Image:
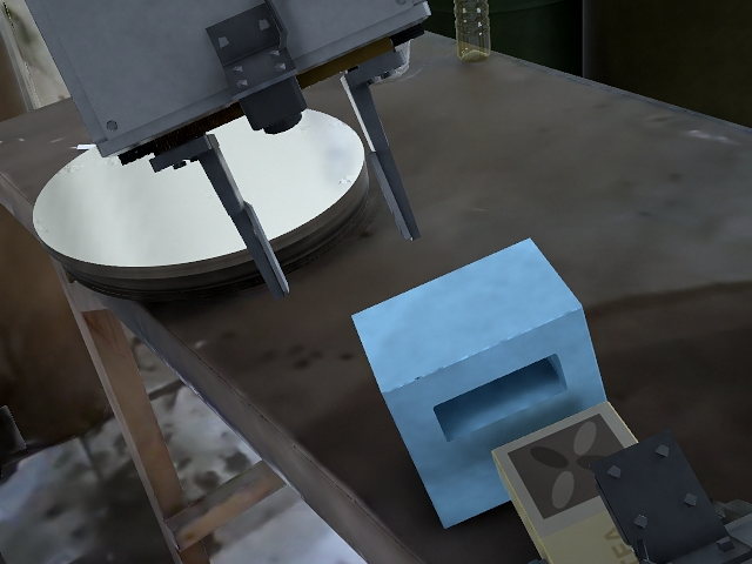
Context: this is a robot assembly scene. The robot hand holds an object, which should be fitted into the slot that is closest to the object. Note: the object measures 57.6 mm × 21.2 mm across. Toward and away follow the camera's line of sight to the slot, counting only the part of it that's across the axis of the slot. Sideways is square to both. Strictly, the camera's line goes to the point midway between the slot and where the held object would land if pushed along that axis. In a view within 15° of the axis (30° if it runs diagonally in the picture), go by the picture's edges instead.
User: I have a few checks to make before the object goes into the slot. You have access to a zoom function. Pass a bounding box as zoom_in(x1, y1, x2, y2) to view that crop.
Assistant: zoom_in(390, 234, 720, 564)
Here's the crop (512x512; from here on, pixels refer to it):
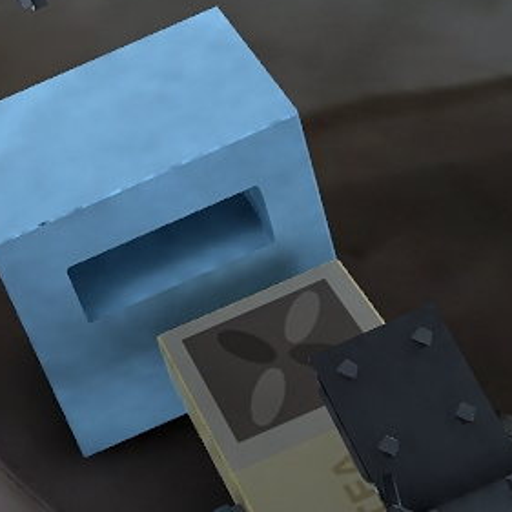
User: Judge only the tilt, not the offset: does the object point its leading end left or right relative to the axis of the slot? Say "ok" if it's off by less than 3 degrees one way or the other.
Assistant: ok
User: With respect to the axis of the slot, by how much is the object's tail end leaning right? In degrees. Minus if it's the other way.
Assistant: 1
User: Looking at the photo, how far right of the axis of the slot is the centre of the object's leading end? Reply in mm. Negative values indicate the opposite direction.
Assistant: 10.8
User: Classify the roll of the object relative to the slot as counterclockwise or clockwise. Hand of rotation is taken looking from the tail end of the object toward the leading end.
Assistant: Clockwise
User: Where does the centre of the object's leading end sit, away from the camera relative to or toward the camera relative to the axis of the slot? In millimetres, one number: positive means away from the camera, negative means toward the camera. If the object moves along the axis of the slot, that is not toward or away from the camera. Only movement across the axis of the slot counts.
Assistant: 25.8
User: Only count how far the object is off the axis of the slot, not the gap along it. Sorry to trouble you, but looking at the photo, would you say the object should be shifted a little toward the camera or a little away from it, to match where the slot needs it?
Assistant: toward
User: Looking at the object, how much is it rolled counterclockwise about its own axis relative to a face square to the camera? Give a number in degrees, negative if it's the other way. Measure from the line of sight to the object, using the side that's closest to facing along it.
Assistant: -11
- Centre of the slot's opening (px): (172, 254)
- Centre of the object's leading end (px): (253, 319)
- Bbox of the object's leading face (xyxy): [154, 255, 348, 382]
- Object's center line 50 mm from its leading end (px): (331, 444)
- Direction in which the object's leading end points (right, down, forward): [-0.25, -0.52, 0.82]
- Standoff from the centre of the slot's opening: 13.0 mm
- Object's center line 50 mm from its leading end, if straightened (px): (328, 445)
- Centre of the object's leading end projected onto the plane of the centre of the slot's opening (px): (236, 290)
